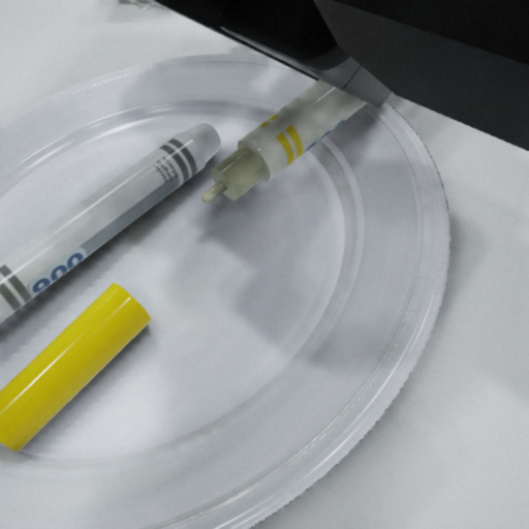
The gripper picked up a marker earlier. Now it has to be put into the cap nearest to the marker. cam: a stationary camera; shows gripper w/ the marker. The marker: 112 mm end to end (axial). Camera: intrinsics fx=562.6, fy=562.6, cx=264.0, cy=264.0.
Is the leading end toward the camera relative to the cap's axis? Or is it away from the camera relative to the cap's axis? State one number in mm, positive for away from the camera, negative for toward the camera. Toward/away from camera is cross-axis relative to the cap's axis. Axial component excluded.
-7

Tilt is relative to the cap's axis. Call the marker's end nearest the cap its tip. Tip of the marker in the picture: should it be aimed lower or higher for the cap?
lower

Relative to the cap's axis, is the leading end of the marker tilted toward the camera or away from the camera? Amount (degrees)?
3° away

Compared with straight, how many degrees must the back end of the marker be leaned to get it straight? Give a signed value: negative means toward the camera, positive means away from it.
+3°

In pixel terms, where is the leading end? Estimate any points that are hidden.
(202, 201)

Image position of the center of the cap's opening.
(132, 301)

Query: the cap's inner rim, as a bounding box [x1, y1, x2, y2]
[113, 283, 150, 319]

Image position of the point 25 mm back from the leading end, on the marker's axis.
(268, 150)

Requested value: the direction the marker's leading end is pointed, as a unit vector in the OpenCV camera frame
[-0.73, 0.62, -0.29]

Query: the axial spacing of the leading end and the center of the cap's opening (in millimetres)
32

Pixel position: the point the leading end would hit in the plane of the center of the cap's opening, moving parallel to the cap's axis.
(117, 281)

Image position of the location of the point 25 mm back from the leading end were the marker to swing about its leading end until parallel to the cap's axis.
(261, 145)
